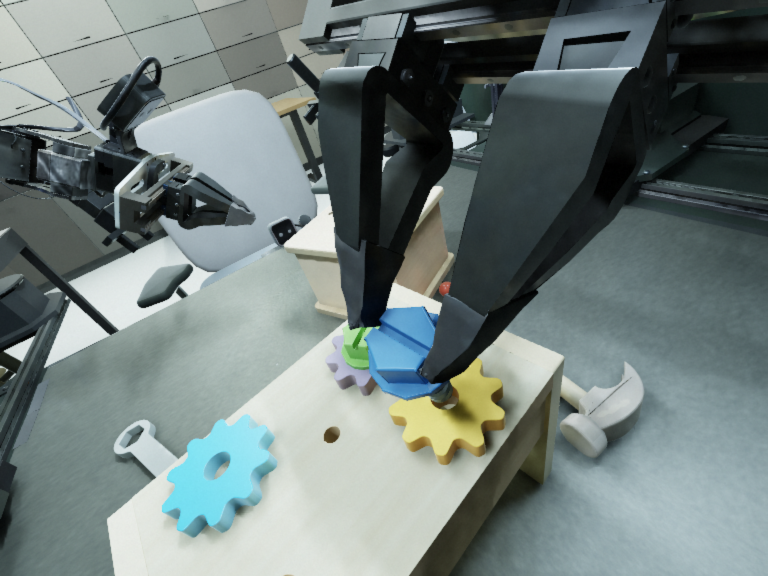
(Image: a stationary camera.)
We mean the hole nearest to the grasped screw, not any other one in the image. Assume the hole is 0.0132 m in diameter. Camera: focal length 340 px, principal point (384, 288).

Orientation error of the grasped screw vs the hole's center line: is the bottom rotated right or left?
right
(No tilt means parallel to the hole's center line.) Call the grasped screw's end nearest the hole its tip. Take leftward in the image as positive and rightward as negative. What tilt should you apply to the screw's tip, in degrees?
8°
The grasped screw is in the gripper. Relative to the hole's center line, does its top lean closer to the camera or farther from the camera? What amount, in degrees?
14° closer
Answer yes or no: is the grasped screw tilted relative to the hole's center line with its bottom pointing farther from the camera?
yes
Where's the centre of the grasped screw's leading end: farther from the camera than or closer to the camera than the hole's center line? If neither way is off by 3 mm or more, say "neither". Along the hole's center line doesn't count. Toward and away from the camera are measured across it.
neither
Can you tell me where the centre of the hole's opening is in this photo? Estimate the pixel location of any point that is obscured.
(444, 396)
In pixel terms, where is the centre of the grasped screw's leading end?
(441, 390)
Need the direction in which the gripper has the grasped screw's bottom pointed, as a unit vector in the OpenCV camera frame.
[0.36, 0.55, 0.75]
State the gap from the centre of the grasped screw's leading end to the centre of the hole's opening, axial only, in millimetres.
5.1
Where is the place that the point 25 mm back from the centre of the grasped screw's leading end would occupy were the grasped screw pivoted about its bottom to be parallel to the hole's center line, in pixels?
(431, 355)
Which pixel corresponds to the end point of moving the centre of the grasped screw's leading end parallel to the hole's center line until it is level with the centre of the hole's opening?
(443, 396)
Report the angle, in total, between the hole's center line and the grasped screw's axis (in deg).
16
